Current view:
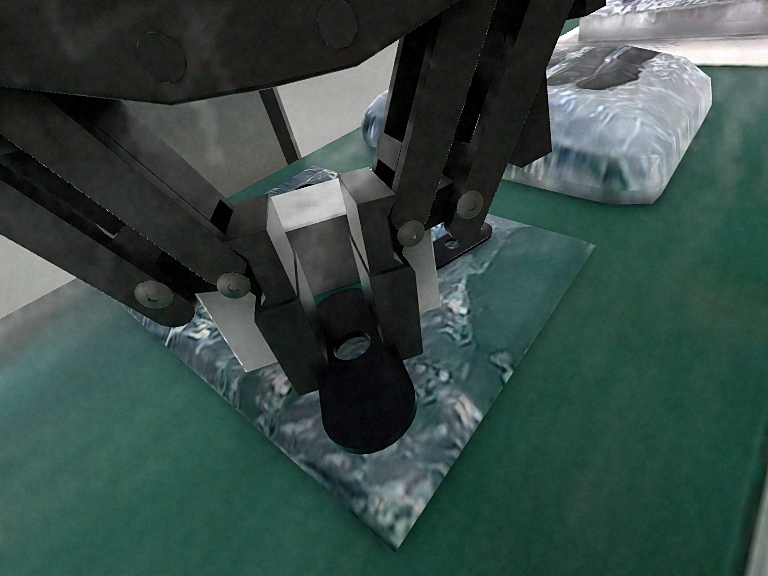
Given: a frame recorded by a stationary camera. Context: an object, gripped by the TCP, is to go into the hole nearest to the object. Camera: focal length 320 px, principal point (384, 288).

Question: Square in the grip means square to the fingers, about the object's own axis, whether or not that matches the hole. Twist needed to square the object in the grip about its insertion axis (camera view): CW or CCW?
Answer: CW
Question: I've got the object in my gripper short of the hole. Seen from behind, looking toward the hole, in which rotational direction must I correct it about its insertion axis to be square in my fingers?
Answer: Clockwise
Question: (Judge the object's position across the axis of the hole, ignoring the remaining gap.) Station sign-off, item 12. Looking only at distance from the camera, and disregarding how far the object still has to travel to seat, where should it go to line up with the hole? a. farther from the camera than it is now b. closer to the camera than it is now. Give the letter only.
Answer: a
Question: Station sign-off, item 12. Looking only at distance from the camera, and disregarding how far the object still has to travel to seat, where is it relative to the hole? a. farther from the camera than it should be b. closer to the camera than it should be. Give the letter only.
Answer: b
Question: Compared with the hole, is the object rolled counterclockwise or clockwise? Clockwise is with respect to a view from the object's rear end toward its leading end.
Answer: counterclockwise
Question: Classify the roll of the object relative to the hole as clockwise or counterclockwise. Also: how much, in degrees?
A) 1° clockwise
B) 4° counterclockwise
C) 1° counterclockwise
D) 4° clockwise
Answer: B
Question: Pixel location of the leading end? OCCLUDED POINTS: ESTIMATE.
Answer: (338, 294)
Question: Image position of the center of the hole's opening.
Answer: (342, 297)
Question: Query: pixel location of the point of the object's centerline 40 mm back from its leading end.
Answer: (376, 431)
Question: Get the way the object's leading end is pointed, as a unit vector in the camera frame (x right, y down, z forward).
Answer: [-0.26, -0.49, 0.83]
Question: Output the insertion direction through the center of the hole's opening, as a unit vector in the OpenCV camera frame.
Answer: [-0.26, -0.49, 0.83]
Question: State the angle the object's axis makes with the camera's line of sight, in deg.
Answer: 31°
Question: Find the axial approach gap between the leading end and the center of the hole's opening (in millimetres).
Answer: 1.0 mm
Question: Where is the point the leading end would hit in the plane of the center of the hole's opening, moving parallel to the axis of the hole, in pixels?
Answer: (337, 292)
